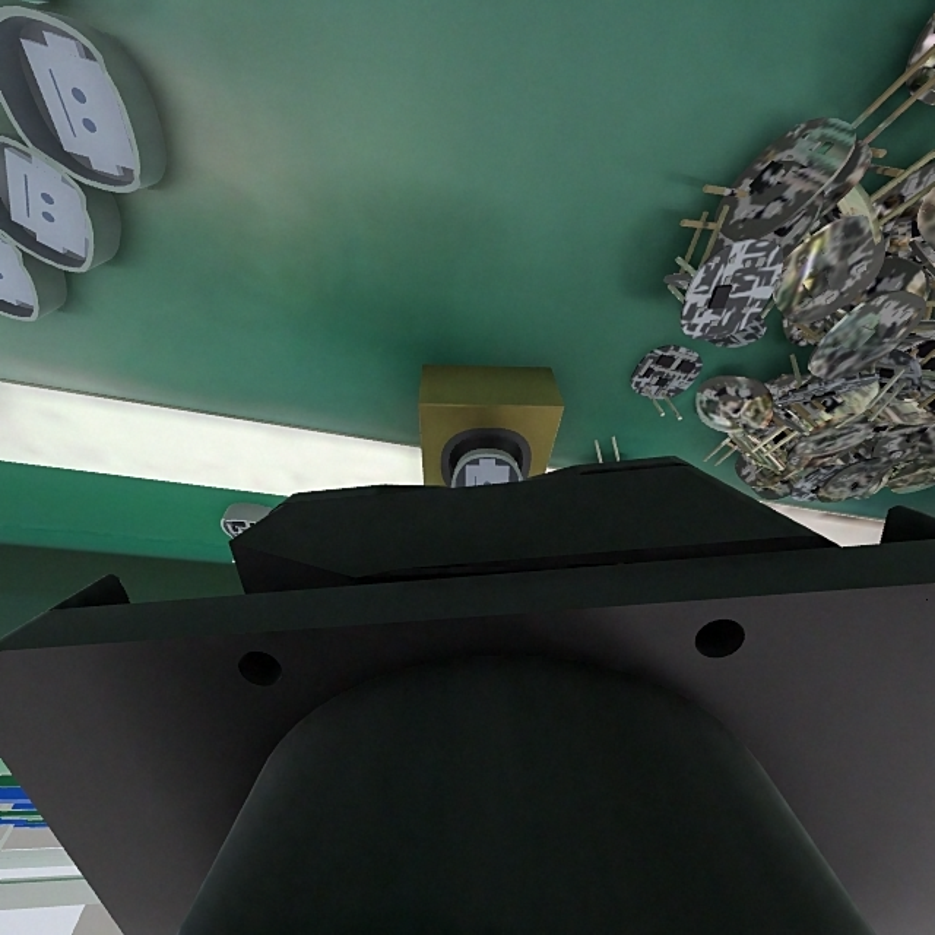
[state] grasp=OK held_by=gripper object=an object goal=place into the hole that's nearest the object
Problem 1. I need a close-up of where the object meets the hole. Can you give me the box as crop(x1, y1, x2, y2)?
crop(370, 410, 540, 580)
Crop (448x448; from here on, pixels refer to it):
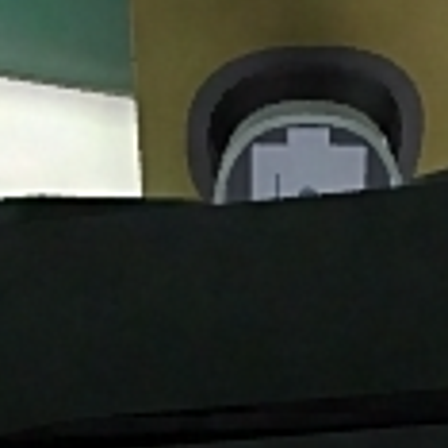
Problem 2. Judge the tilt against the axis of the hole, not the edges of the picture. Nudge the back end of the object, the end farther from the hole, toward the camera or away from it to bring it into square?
Away from it
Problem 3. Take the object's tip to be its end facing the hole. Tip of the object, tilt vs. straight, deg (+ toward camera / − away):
-32°
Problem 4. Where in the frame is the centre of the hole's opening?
x=304, y=148
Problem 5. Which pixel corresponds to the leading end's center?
x=307, y=199
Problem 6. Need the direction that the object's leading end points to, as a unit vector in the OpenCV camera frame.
[0.04, -0.25, 0.97]
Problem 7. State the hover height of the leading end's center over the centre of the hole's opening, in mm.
9.7 mm
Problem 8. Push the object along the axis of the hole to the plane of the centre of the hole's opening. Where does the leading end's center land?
x=303, y=150
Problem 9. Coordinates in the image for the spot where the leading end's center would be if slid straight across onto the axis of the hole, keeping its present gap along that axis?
x=308, y=197
